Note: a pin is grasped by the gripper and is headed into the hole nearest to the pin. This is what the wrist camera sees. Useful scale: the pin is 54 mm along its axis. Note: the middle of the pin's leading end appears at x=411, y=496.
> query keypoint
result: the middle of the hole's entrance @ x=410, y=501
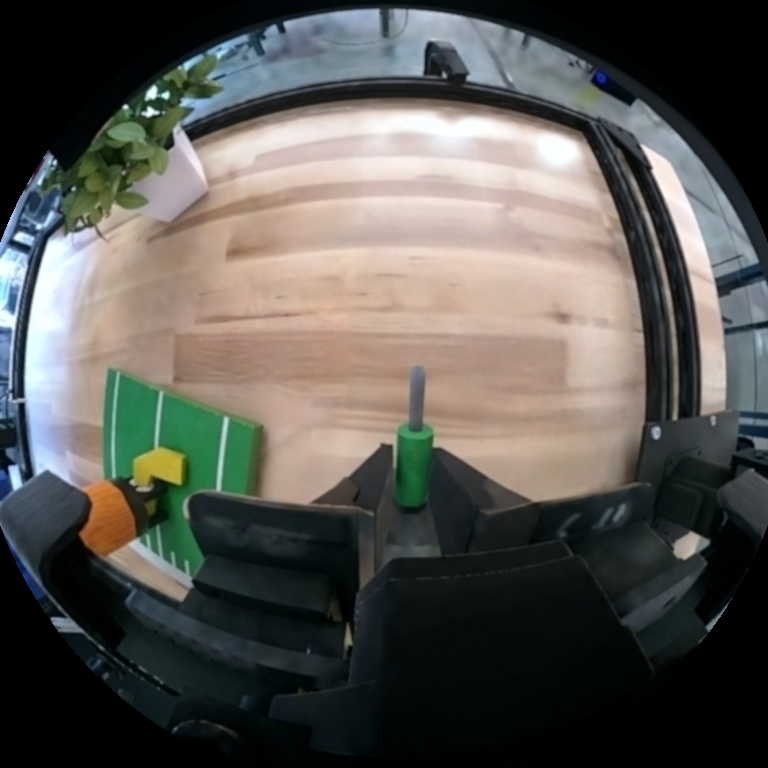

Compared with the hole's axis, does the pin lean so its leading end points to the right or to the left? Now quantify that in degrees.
Left, 1°

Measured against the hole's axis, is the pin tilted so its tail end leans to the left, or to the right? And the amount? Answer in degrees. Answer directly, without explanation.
Right, 1°

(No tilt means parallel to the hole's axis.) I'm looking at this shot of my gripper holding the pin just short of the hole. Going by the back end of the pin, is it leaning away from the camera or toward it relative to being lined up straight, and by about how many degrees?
Away from the camera, 7°

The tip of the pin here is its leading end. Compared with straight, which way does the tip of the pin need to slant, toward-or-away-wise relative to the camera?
Away from the camera

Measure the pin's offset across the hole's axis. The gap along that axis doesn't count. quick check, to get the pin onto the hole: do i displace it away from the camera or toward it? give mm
away from the camera, 2.8 mm

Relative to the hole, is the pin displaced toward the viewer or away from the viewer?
Toward the viewer
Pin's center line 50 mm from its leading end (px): x=418, y=377
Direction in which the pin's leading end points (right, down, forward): [-0.01, 0.95, 0.30]
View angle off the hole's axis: 42°
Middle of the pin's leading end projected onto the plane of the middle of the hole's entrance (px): x=410, y=506
